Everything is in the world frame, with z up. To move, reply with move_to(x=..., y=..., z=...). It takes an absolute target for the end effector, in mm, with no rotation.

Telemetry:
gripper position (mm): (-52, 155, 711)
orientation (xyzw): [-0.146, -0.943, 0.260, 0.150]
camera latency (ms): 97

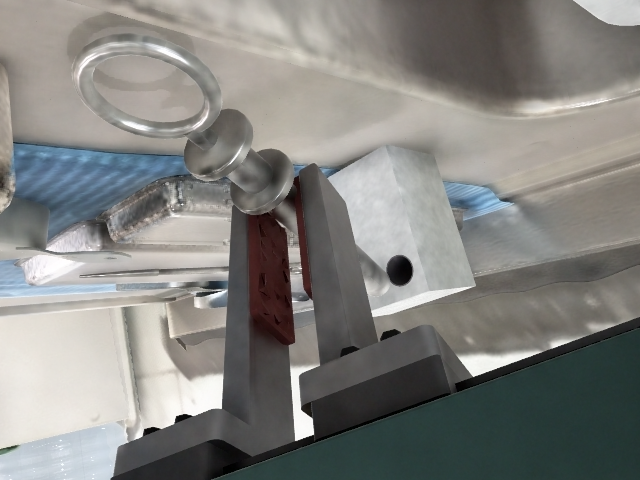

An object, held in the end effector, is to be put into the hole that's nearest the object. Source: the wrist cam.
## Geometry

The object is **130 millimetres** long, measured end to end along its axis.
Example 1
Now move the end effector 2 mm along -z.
move_to(x=-52, y=155, z=709)
